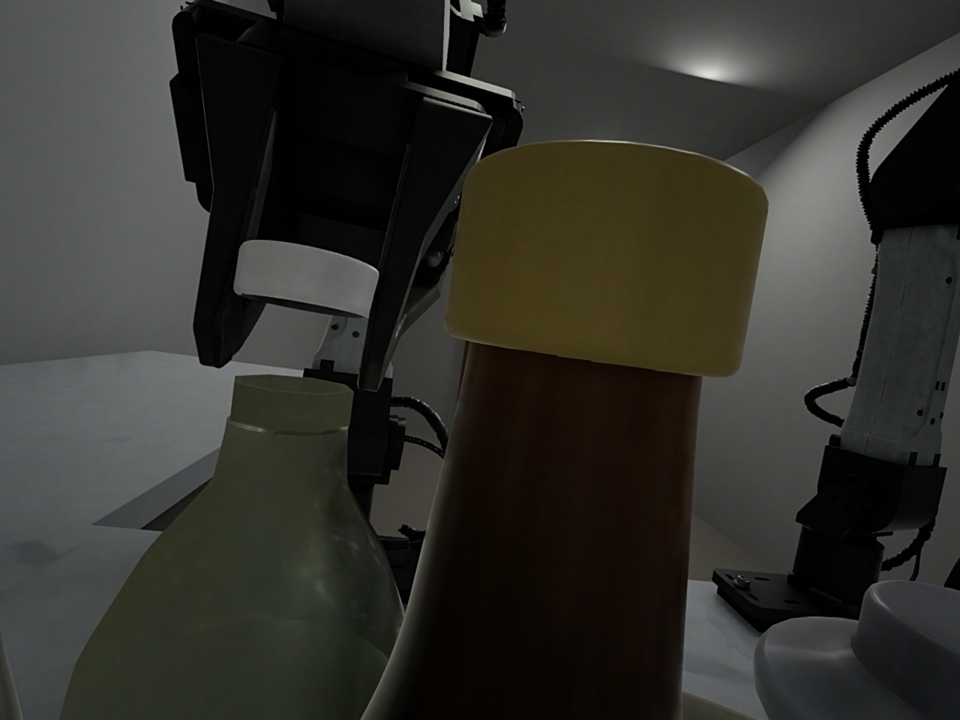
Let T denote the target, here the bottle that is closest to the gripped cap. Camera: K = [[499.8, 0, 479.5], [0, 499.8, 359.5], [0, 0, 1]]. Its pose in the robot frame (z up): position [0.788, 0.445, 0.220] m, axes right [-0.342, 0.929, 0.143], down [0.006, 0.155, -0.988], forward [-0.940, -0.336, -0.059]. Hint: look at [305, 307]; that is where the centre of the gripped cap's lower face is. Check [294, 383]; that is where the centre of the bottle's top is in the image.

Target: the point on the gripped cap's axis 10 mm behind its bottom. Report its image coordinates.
[312, 265]
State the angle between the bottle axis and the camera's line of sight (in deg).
81°
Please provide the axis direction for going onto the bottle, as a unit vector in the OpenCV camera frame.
[-0.14, 0.99, 0.06]
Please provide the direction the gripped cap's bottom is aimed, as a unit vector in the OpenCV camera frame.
[-0.16, 0.99, -0.02]
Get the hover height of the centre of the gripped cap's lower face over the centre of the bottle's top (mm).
17 mm
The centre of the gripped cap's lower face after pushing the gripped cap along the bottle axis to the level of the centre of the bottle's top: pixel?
[296, 379]
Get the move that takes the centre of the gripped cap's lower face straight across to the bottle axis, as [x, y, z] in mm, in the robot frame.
[4.9, 3.7, 0.0]
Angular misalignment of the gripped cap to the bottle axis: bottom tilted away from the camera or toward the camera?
toward
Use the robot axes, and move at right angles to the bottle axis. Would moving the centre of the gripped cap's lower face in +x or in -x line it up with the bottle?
+x
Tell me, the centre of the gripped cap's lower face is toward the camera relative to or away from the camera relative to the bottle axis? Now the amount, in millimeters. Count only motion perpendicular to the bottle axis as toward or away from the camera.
away, 6 mm
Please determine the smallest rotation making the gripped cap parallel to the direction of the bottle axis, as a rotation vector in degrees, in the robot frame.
[-1, 4, 0]
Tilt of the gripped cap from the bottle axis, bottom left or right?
left
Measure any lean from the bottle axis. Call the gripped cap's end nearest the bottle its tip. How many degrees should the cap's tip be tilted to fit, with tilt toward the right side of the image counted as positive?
2°
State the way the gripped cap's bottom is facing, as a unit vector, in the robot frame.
[0.08, 0.01, -1.00]
